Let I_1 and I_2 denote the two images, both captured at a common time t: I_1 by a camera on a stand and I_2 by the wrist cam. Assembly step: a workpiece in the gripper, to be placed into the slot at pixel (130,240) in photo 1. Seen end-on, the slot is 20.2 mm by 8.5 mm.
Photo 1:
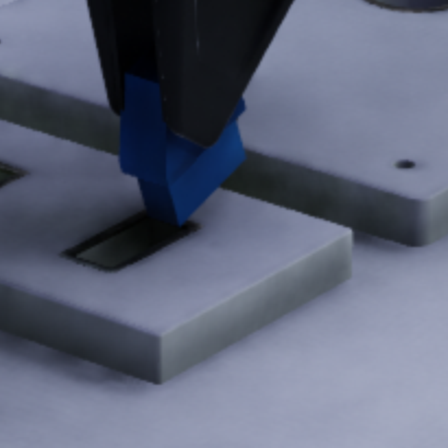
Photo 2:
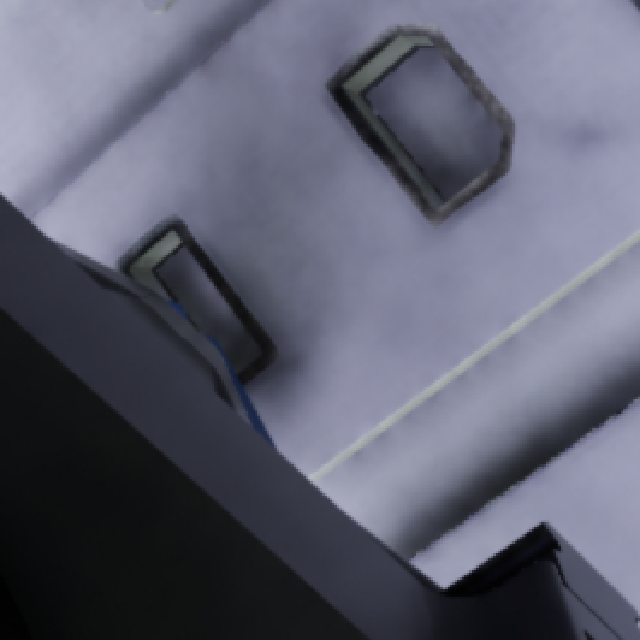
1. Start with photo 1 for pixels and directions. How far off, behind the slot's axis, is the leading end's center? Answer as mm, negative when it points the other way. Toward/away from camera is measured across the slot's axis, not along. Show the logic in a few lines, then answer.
Photo 1: leading end at (197, 187), slot at (130, 240)
Photo 2: leading end at (228, 412), slot at (193, 310)
Let g be the gap along the axis, d the offset away from photo 1's camera, and s the offset to the right in photo 1
s ≈ 10.6 mm
In photo 1 it looks 8.5 mm out along the axis: 0.91 g + 0.41 d = 8.5
In photo 2 it looks -4.0 mm out along the axis: 0.36 g - 0.9 d + 0.24 s = -4.0
Solving: g = 5.1 mm, d = 9.3 mm
Final answer: 9.3

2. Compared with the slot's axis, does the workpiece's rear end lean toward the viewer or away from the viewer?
toward

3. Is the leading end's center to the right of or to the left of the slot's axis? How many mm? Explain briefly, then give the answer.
Leading end at (197, 187), slot at (130, 240)
Gap along the axis ≈ 5.1 mm
Pushed straight in, it lands at (197, 216)
Its miss has a component of 66.8 px to the right
Scale that way ≈ 6.27 px/mm
Offset = 66.8 / 6.27 = 10.7 mm
Final answer: right, 10.7 mm

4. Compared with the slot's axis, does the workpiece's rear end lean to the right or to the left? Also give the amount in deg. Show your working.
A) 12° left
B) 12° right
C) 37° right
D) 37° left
Leading end at (197, 187)
10 mm back along its center line: (184, 139)
If it were straight, that would be at (197, 129)
The difference has a component of 13.2 px to the left
At about 6.3 px/mm, that's 13.2 / 6.3 = 2.1 mm
Its rear end leans asin(2.1 / 10) = 12° that way, so its leading end points to the right
Final answer: A
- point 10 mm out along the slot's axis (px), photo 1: (130, 183)
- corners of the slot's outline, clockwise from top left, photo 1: (69, 254), (149, 213), (190, 226), (111, 268)
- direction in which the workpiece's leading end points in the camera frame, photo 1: [0.24, 0.76, 0.60]
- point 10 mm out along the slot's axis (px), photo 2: (163, 310)
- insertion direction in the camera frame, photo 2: [0.44, -0.05, 0.90]
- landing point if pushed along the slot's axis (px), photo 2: (242, 410)

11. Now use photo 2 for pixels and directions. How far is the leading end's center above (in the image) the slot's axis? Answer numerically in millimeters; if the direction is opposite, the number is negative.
-13.3

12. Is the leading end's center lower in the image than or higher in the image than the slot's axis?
lower

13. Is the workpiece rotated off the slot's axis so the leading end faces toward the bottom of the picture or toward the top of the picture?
down

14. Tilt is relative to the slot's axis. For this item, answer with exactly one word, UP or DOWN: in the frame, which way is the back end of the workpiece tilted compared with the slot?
UP
